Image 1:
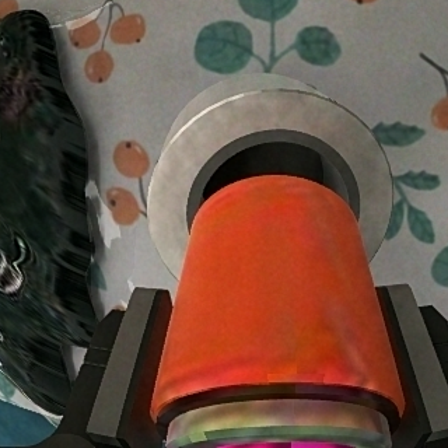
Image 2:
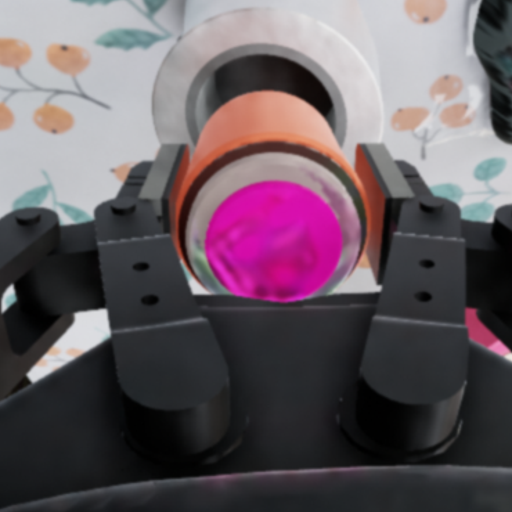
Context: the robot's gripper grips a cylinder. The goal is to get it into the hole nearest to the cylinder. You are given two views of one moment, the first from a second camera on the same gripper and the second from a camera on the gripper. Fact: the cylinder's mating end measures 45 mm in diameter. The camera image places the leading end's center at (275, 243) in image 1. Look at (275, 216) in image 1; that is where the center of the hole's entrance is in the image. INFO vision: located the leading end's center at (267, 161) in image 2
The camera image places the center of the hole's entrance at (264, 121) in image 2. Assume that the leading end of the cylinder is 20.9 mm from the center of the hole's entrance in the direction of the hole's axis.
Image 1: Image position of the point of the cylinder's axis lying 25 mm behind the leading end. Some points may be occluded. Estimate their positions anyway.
(277, 321)

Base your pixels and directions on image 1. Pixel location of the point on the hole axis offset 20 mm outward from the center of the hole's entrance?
(287, 249)

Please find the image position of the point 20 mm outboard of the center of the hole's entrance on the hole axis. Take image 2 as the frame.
(256, 151)

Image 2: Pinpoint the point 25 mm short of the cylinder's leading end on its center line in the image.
(268, 190)

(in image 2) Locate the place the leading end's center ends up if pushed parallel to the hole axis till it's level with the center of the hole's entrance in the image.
(275, 129)

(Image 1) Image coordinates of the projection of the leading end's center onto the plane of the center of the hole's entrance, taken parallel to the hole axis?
(264, 209)

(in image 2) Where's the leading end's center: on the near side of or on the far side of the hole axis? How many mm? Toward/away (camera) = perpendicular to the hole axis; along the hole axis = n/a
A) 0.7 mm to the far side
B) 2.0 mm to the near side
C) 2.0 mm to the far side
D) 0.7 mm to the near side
C

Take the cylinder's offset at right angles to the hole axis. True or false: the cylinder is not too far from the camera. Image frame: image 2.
False

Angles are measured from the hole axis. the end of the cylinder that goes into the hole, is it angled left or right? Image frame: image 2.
left

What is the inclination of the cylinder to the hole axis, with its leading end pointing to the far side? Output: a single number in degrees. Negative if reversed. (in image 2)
15.3

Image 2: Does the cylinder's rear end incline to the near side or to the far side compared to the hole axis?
near side

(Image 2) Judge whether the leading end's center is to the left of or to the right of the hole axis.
right

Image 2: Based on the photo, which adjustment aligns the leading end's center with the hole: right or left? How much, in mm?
4.0 mm left

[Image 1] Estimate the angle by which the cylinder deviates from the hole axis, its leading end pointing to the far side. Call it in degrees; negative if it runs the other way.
-11.5
